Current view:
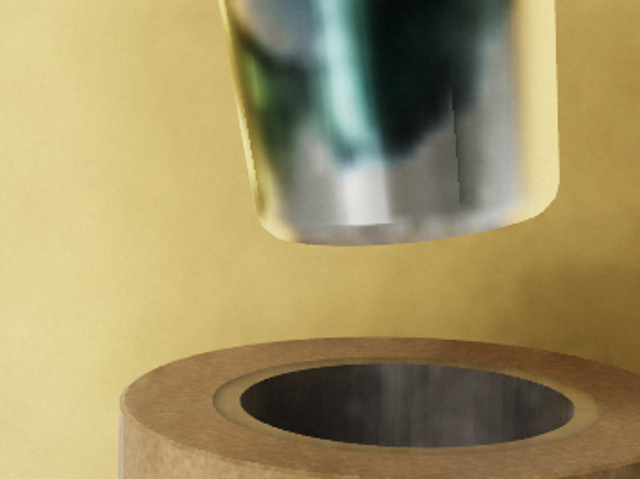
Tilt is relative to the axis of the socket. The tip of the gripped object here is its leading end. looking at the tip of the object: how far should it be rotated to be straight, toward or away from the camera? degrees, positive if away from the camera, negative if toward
+3°
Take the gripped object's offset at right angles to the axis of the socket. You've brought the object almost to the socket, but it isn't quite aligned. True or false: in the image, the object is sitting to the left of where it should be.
True
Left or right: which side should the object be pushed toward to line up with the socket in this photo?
right
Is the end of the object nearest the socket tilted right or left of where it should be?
right
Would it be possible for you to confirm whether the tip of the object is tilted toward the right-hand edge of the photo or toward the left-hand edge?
It is tilted toward the right-hand edge.
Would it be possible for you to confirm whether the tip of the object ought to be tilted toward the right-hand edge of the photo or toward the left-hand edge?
It ought to be tilted toward the left-hand edge.
